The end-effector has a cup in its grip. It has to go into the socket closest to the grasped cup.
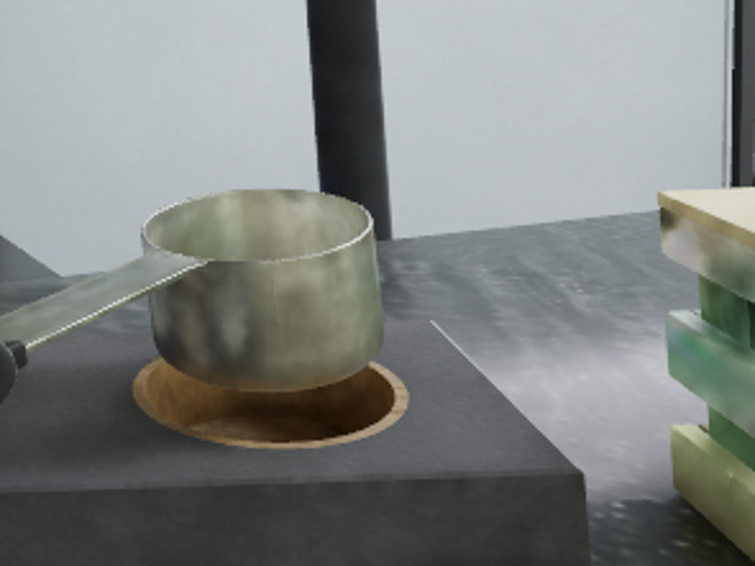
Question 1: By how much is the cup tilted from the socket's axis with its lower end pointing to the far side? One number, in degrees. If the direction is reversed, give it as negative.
4
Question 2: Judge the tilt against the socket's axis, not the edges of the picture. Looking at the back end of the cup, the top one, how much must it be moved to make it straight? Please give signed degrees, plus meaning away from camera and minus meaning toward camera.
+4°
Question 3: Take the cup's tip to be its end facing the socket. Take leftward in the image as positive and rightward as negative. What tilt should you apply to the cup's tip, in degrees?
2°
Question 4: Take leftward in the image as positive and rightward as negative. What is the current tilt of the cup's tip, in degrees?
-2°
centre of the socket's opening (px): [266, 387]
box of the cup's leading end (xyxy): [159, 303, 382, 397]
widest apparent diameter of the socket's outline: 250 px
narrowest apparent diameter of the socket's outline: 99 px
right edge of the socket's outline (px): [394, 390]
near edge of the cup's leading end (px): [271, 397]
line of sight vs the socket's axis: 68 degrees
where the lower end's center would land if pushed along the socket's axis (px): [270, 386]
